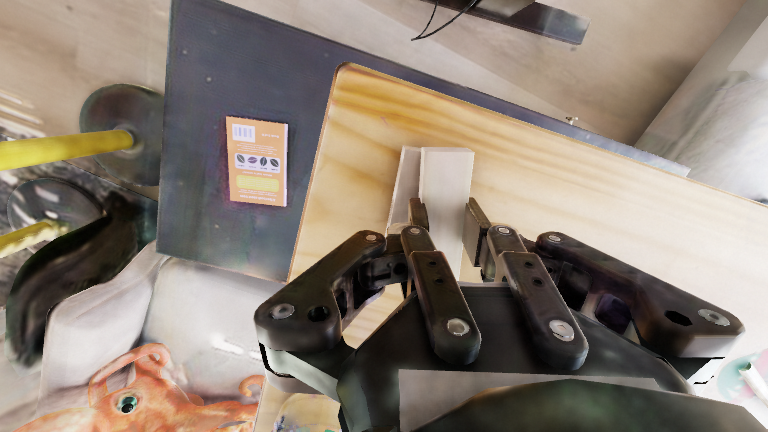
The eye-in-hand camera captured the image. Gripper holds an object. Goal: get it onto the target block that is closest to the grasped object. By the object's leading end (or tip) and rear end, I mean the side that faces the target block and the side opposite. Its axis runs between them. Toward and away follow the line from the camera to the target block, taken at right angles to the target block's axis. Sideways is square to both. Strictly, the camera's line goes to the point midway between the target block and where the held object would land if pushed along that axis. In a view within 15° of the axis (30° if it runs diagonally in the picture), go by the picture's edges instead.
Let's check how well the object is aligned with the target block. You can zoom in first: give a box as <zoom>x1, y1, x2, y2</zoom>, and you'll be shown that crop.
<zoom>330, 60, 590, 320</zoom>
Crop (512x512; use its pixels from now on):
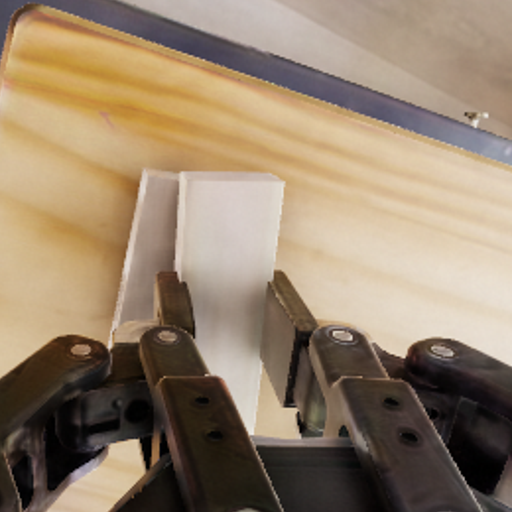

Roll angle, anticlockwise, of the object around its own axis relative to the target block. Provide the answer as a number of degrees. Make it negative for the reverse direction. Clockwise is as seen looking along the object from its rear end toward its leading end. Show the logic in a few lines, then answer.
Across its leading end, its midline runs from (172, 300) to (255, 301)
Matched to the target block, that would run from (173, 293) to (254, 307)
So it's rolled about 9° anticlockwise
Answer: 9

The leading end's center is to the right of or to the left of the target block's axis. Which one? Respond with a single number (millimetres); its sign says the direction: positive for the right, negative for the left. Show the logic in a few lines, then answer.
Leading end at (214, 300), target block at (163, 308)
Gap along the axis ≈ 1.2 mm
Pushed straight on, it lands at (213, 299)
Its miss has a component of 49.7 px to the right
Scale that way ≈ 3.41 px/mm
Offset = 49.7 / 3.41 = 14.6 mm
Answer: 14.6
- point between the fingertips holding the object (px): (216, 300)
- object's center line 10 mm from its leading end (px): (219, 313)
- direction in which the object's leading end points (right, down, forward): [0.01, -0.36, 0.93]
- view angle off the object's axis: 23 degrees
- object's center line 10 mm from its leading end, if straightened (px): (221, 313)
